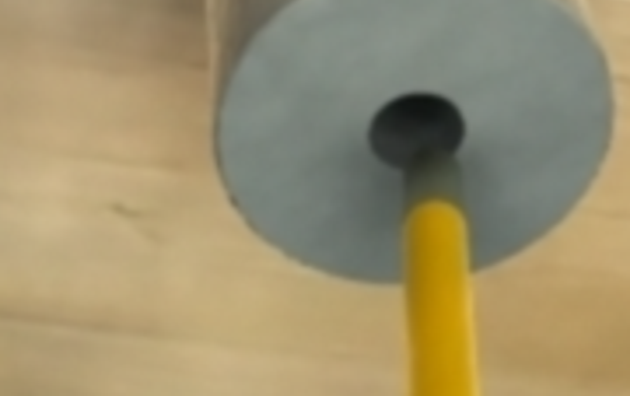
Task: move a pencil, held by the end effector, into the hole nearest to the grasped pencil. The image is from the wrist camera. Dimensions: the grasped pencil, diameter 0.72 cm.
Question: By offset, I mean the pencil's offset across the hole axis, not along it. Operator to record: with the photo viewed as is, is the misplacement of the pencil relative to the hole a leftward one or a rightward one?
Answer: Rightward
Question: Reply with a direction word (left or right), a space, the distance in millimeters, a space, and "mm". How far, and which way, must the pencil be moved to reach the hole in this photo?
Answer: left 1.1 mm
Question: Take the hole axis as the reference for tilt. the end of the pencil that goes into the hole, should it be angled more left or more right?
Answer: left
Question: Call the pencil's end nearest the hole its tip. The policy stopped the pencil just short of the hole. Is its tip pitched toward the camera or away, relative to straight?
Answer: Its tip is pitched away from the camera.
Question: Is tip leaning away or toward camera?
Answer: away
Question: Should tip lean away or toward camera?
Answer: toward
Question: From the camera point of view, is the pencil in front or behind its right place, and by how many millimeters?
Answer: Behind, 4.0 mm
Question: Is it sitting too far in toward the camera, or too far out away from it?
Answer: Too far out away from it
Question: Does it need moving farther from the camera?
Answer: No.
